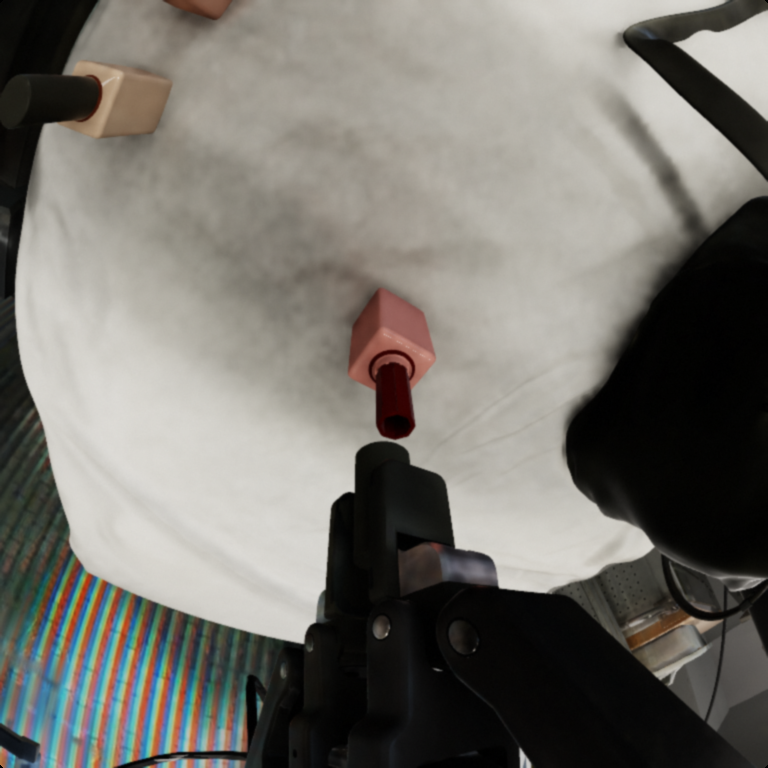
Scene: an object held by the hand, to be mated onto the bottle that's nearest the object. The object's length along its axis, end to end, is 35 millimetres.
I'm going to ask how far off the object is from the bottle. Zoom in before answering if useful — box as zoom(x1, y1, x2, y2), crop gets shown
zoom(350, 390, 450, 490)
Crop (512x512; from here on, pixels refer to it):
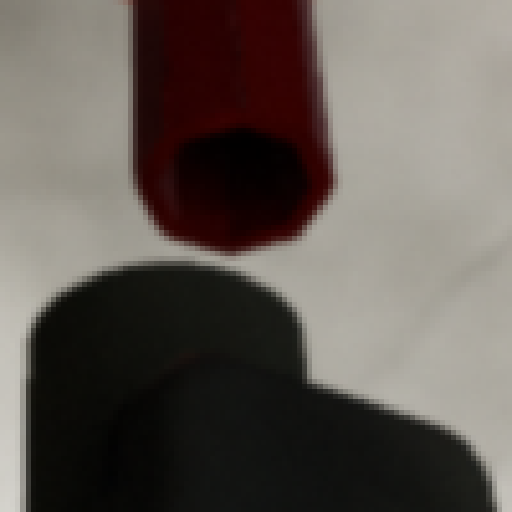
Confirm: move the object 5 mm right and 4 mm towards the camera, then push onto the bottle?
Not yet. Swing the object's back end 5 degrees towards the camera, pivoting on its leading end. Then make that move, and guide it straight on.
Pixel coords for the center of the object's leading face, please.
x=165, y=347
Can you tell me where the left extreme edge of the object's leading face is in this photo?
x=27, y=353
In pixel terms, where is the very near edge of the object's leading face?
x=159, y=258
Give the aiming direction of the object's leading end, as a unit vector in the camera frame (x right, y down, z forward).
[-0.03, -0.66, 0.75]
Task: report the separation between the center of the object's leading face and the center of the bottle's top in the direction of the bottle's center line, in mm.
10
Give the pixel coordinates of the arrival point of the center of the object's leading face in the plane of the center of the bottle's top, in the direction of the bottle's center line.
x=162, y=233
